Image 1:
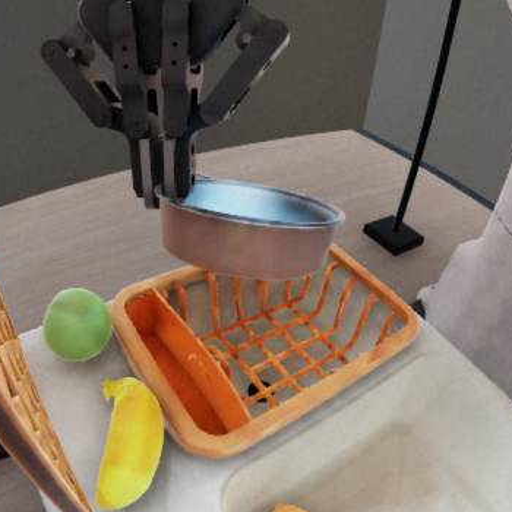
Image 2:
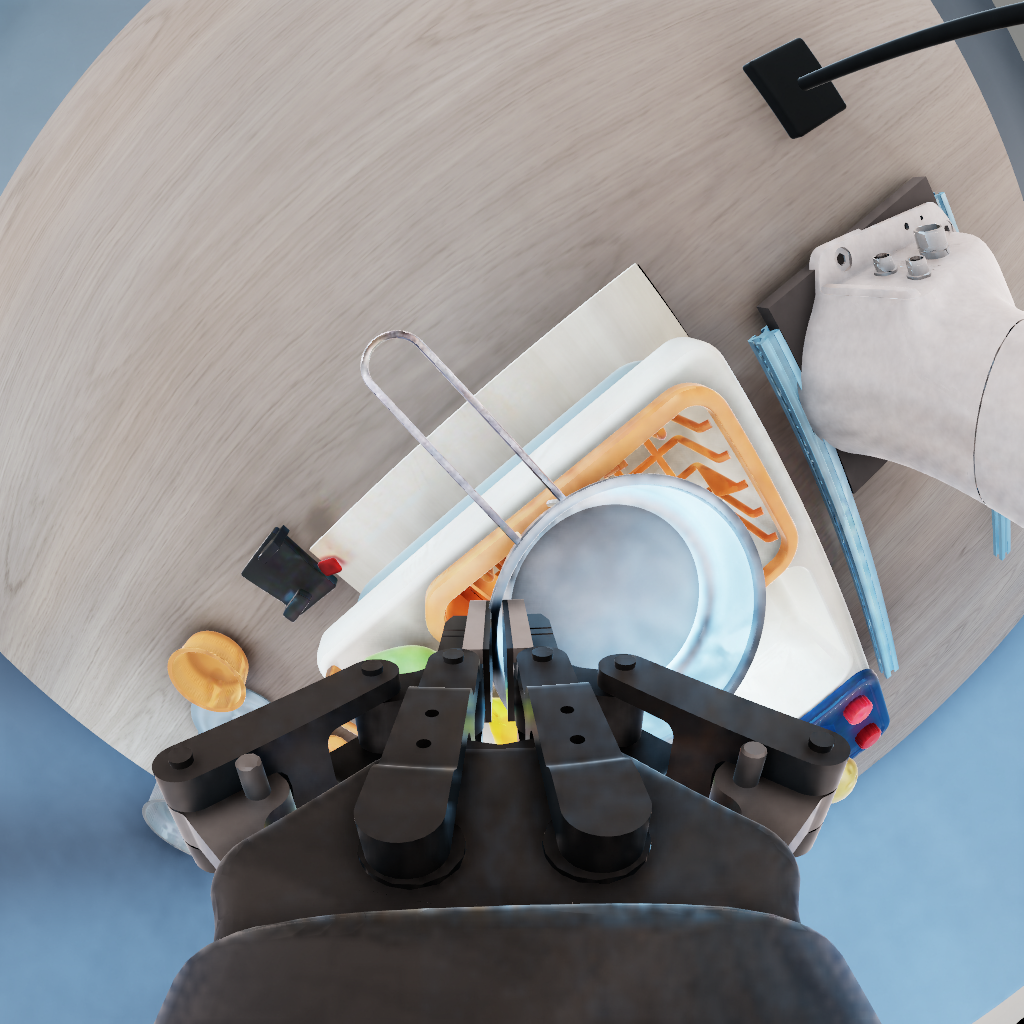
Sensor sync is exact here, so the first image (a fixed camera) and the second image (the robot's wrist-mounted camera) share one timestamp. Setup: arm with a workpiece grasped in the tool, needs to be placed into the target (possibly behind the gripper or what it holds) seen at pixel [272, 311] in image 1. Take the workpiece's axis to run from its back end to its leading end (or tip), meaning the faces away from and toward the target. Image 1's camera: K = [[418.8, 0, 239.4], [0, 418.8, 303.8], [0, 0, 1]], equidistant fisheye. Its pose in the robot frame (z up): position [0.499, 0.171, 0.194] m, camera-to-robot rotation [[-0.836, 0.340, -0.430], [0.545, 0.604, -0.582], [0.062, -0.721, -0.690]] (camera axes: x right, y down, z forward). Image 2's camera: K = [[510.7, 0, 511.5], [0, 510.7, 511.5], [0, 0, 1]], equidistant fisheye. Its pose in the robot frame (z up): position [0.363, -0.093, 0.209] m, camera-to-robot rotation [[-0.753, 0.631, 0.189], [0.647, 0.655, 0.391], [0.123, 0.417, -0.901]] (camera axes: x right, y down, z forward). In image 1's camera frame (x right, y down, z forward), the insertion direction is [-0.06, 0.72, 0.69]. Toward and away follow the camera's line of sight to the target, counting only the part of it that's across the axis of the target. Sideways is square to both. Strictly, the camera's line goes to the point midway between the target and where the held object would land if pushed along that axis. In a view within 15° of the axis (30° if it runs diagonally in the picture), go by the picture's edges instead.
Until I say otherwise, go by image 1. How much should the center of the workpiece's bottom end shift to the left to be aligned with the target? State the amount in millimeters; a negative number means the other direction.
-20
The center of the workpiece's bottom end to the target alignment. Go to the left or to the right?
Right
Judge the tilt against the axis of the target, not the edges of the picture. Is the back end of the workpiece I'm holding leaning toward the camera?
No.
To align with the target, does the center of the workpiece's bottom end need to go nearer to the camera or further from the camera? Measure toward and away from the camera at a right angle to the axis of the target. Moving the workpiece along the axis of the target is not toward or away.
Nearer
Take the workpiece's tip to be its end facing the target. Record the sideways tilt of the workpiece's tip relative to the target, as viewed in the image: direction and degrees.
Left, 2.7°
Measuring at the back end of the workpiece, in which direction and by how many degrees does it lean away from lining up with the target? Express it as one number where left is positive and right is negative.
-2.7°
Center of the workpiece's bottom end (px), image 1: [242, 250]
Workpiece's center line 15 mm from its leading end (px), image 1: [246, 223]
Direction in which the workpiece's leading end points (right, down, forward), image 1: [-0.14, 0.90, 0.42]
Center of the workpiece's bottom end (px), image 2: [610, 605]
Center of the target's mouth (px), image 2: [633, 586]
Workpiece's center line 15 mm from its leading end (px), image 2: [624, 616]
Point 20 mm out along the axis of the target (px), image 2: [648, 613]
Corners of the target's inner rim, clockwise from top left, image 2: [431, 616], [703, 392], [796, 555], [574, 724]
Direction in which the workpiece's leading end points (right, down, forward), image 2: [-0.16, -0.10, 0.98]
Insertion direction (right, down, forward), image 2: [-0.12, -0.42, 0.90]
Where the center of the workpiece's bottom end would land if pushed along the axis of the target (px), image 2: [590, 565]
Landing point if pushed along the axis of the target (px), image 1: [239, 291]
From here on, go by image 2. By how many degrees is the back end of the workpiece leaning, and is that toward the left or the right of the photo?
11.2°, toward the right.
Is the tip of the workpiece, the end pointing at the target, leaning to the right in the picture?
No
